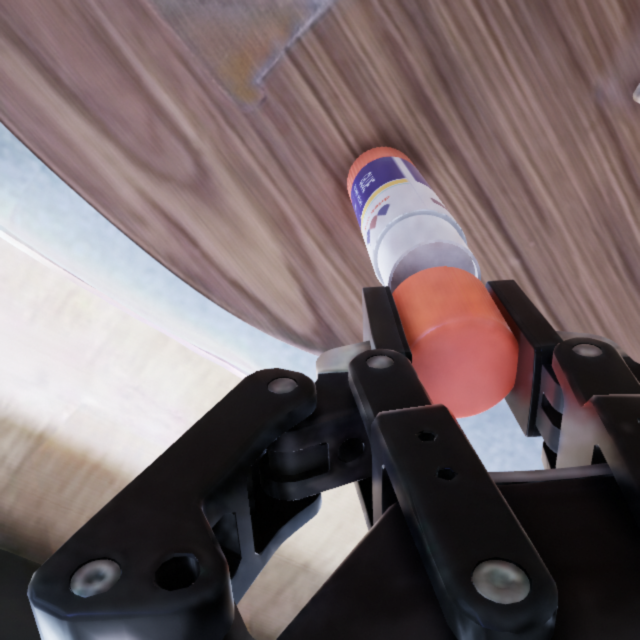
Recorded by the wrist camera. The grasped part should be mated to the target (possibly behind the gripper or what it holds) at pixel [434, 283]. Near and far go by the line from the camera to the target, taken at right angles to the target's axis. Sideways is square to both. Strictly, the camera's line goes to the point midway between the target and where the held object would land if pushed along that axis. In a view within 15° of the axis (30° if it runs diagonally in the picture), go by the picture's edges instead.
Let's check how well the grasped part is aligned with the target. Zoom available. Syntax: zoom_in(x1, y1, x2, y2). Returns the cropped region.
zoom_in(300, 210, 540, 450)
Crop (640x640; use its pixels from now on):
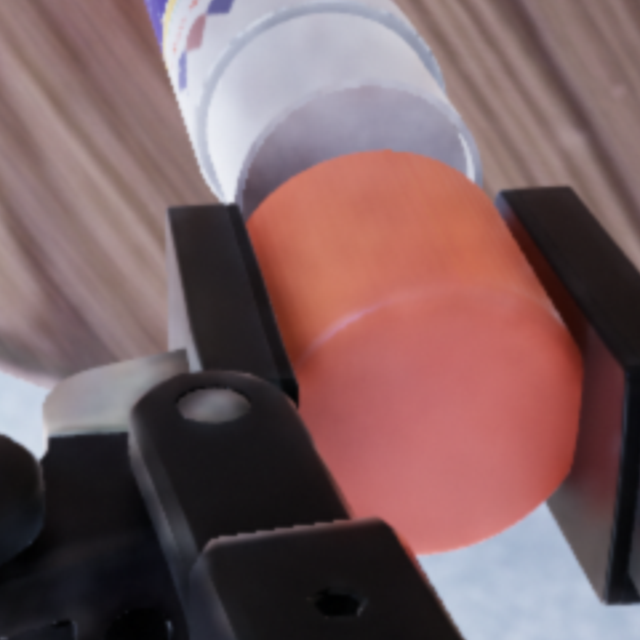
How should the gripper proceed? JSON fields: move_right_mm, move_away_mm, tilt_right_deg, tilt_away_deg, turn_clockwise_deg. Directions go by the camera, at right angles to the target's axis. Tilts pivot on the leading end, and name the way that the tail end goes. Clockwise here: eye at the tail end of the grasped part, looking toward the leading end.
{"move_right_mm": 2.8, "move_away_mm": -5.2, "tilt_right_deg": 1, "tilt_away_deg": -2, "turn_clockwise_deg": 0}
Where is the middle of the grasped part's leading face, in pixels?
[367, 280]
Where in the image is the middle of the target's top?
[358, 196]
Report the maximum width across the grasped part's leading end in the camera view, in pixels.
291 px
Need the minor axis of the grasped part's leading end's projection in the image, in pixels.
245 px
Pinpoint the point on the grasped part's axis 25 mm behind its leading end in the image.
[431, 427]
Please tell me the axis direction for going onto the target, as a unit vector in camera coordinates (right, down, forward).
[-0.06, -0.45, 0.89]
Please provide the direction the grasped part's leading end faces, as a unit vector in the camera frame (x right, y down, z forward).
[-0.06, -0.48, 0.87]
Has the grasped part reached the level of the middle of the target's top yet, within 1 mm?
No
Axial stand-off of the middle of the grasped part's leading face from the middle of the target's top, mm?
6.2 mm
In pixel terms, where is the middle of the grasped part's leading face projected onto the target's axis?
[372, 223]
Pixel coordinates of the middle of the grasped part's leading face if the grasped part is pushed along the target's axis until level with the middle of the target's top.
[353, 252]
